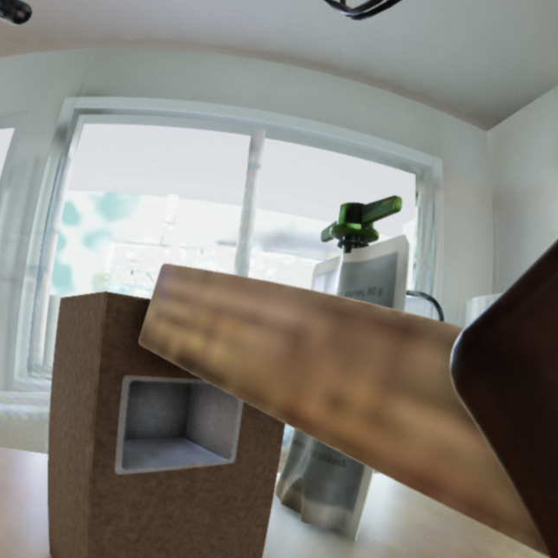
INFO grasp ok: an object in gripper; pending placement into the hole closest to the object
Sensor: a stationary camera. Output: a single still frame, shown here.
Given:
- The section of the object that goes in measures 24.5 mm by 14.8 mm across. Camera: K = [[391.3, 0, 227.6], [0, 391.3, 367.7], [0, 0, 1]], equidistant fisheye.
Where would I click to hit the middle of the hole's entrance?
[185, 425]

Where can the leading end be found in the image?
[202, 317]

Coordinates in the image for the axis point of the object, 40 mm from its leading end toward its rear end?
[395, 387]

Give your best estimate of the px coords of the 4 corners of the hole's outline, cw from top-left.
[129, 380], [241, 385], [231, 459], [121, 470]

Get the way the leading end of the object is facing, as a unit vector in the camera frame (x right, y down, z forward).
[-0.63, -0.30, 0.72]

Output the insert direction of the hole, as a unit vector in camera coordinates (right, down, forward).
[-0.62, -0.13, 0.77]

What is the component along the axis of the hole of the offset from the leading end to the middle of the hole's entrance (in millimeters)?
3 mm

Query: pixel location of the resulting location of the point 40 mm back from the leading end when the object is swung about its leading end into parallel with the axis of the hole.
[400, 330]

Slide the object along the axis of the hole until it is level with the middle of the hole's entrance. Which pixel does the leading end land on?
[192, 317]

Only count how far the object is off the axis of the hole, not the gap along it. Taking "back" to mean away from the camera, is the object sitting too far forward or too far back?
too far forward

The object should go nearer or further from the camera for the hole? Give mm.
Further, 5 mm.

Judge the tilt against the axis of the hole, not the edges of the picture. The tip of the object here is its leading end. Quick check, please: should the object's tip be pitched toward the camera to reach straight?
No

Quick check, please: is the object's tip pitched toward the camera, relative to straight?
Yes

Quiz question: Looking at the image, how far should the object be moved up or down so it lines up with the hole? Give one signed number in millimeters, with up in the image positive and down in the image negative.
-21 mm

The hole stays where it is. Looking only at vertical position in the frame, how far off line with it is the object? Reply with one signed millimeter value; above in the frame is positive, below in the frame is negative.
+21 mm

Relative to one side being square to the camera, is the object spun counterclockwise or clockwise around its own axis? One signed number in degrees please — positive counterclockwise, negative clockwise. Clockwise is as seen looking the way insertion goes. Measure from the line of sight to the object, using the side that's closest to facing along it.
3

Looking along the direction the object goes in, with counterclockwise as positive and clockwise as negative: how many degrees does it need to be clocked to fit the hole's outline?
5°

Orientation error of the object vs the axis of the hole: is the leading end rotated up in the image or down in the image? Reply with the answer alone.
up

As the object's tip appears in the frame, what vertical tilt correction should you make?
Tip tilted down
